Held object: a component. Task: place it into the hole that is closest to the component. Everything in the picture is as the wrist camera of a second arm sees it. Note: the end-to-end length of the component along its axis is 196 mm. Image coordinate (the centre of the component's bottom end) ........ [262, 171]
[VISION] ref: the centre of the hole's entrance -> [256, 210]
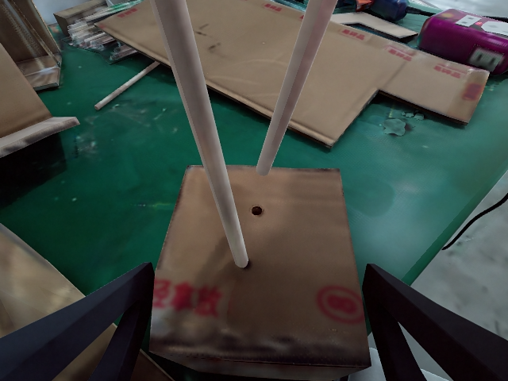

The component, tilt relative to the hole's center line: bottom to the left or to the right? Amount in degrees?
Left, 11 degrees
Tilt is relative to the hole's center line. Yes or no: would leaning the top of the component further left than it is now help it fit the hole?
yes
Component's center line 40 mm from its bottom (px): [295, 77]
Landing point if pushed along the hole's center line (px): [262, 209]
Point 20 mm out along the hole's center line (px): [255, 178]
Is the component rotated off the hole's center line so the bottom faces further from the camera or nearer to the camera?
Further
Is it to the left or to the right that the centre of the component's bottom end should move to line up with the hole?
Left
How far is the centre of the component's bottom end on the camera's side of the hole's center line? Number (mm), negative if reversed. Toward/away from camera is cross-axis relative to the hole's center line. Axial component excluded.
-1
